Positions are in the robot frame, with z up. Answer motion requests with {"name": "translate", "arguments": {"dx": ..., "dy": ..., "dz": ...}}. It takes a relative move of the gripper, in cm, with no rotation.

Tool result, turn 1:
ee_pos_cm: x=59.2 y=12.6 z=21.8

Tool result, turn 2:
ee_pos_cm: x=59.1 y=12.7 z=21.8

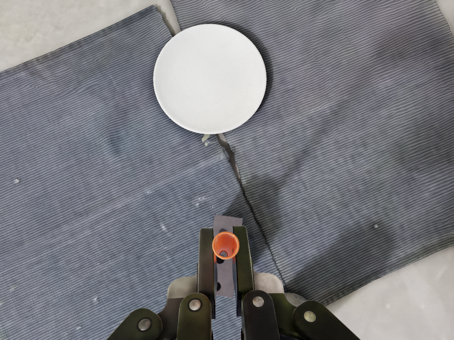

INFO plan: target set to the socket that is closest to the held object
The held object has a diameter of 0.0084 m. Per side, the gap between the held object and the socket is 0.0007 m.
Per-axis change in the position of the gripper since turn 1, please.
x=-0.1 y=0.1 z=0.0

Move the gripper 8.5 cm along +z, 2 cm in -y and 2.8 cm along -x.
{"name": "translate", "arguments": {"dx": -2.8, "dy": -2.0, "dz": 8.5}}
